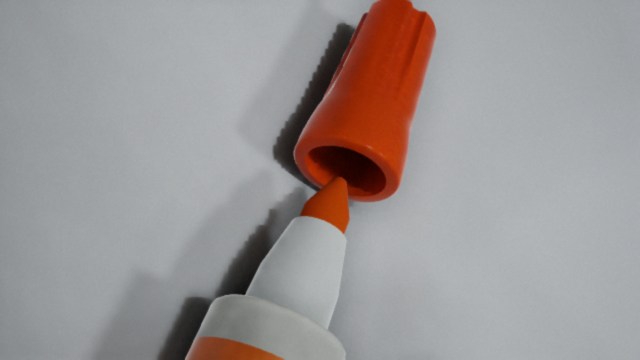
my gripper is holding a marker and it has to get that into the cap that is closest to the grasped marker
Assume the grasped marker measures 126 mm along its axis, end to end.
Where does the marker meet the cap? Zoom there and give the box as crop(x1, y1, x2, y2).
crop(190, 50, 480, 340)
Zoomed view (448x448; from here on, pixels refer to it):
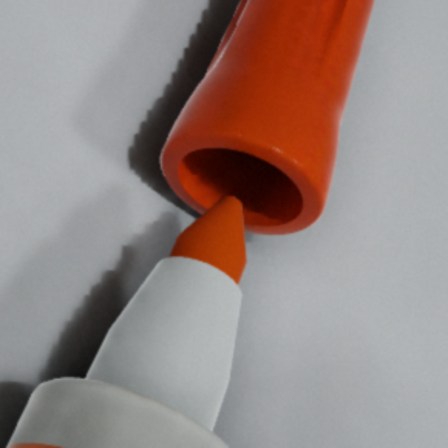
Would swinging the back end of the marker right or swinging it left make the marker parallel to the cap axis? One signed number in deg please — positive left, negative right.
-2
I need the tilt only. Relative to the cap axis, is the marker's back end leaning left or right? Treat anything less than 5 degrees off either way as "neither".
neither
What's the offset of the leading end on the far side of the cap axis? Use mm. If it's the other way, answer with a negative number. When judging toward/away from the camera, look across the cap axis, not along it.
-1.7
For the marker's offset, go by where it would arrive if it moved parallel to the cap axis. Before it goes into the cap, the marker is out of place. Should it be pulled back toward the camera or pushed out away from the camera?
Pushed out
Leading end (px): (234, 196)
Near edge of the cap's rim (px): (252, 155)
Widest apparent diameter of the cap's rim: 130 px
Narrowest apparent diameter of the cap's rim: 67 px
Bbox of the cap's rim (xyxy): [178, 148, 302, 226]
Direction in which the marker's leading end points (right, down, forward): [0.34, -0.80, 0.50]
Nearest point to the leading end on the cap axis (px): (233, 206)
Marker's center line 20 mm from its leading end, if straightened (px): (153, 413)
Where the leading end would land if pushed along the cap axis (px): (241, 178)
